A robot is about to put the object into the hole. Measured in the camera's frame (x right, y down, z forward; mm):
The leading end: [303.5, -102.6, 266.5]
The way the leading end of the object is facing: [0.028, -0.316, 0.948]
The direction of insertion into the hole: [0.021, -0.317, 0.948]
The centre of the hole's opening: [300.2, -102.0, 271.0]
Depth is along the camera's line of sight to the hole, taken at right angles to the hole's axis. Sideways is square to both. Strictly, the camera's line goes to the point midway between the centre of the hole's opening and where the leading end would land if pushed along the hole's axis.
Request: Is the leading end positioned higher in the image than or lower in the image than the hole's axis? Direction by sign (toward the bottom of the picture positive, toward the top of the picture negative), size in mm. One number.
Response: -1.9
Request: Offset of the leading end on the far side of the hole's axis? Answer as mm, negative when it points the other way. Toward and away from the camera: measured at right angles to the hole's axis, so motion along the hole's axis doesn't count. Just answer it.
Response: 3.5
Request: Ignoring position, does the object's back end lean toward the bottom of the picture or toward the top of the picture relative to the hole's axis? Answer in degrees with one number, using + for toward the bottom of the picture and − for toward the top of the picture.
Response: 0
